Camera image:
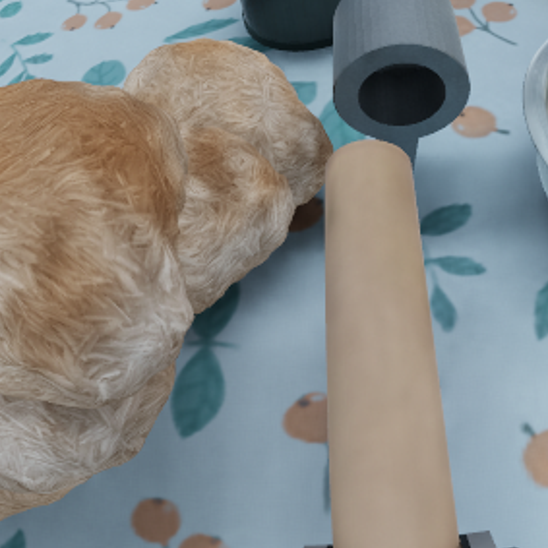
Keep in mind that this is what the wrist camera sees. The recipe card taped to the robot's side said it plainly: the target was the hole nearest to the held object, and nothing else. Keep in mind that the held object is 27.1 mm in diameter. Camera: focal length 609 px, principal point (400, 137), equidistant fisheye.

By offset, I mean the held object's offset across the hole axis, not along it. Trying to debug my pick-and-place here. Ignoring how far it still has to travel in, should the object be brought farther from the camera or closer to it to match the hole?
Farther
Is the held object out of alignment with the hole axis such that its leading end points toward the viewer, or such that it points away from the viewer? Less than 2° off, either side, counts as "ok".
away
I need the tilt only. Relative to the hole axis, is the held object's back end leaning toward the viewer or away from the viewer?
toward
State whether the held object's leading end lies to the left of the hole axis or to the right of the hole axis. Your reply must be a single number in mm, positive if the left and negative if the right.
+13.1
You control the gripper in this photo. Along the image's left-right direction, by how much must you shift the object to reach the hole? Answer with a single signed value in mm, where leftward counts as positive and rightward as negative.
-13.1 mm
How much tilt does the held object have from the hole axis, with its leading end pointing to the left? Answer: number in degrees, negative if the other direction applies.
+1
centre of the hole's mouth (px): (402, 96)
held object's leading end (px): (368, 168)
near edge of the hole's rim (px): (400, 63)
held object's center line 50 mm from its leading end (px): (377, 307)
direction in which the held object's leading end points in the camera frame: [-0.08, -0.69, 0.72]
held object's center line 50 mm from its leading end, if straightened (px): (376, 314)
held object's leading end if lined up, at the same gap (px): (409, 169)
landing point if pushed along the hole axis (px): (364, 94)
